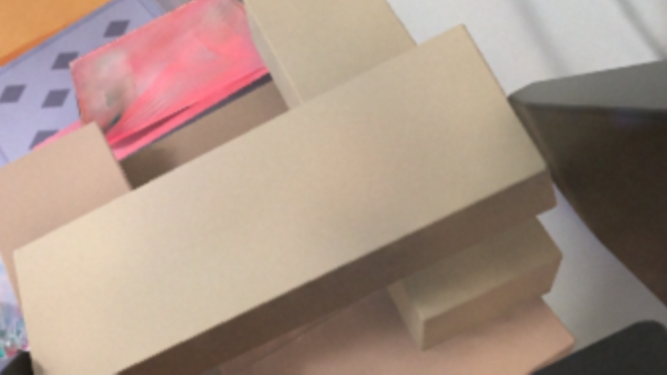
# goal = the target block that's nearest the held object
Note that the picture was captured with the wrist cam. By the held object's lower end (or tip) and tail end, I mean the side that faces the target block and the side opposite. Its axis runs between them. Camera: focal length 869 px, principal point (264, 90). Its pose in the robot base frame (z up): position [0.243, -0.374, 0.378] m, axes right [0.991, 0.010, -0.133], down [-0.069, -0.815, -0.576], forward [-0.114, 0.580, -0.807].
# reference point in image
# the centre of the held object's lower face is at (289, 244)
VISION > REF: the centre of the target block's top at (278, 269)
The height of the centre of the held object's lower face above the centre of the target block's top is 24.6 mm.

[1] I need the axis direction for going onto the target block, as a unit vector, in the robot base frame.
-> [0.00, 0.00, -1.00]

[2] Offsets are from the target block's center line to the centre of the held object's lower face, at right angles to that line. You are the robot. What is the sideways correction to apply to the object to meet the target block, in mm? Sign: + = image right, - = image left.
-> -2.8 mm

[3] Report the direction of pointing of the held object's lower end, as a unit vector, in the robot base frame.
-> [0.23, 0.12, -0.97]

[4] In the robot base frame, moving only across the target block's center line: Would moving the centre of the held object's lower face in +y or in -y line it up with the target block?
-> +y

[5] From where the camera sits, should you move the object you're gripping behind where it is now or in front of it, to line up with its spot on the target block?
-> Behind

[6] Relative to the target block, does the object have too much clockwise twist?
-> Yes.

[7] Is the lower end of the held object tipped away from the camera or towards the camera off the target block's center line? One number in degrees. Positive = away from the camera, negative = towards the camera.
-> +4

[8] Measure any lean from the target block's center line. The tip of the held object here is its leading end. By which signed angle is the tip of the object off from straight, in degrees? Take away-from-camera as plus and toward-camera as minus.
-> +4°

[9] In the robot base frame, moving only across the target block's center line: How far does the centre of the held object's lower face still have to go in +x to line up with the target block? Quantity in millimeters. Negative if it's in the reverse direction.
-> -4.6

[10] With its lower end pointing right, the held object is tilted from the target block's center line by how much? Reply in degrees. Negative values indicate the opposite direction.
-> +15

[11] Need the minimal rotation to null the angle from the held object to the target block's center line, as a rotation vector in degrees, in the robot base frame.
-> [-7, 13, 0]

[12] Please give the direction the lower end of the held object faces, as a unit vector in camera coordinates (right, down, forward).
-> [0.36, 0.44, 0.82]

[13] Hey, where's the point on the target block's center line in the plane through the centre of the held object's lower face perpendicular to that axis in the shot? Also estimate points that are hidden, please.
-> (259, 204)

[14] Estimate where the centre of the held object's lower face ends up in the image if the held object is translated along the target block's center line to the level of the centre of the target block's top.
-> (304, 305)
